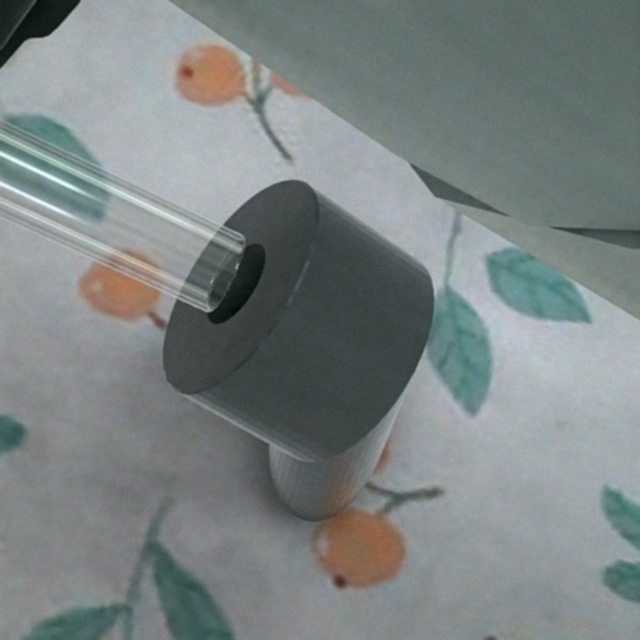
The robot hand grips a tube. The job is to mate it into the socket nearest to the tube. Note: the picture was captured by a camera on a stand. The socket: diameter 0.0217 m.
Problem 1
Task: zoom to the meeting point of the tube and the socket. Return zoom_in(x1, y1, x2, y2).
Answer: zoom_in(0, 70, 360, 430)
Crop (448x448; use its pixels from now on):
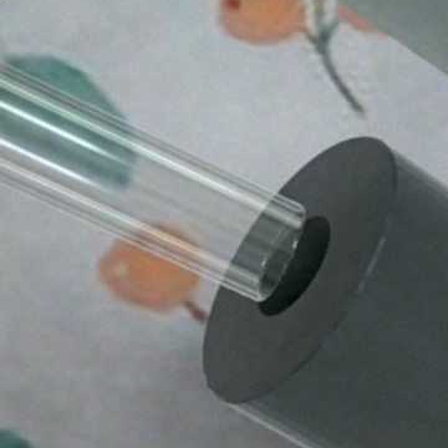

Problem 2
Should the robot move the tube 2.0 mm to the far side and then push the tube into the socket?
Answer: Not yet. Tilt the tube's rear end 6.8 degrees toward the top of the picture and 10.9 degrees to the near side, pivoting on its leading end. Then make that move, and guide it straight in.

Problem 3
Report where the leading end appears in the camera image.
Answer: [281, 254]

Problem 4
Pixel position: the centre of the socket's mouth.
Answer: [293, 265]

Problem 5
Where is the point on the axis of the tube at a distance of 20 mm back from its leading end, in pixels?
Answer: [184, 208]

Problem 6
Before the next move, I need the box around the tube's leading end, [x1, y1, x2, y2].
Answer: [257, 206, 305, 301]

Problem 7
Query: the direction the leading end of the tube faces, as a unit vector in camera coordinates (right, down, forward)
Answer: [0.87, 0.40, 0.29]

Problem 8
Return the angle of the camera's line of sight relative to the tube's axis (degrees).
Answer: 77.6 degrees

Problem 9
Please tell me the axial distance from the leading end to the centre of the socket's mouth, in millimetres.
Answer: 4.3 mm

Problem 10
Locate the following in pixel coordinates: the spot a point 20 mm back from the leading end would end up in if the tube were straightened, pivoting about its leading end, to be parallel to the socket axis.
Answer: [195, 200]

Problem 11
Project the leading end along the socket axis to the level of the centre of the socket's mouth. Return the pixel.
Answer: [299, 265]

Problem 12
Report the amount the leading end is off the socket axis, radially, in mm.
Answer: 2.1 mm
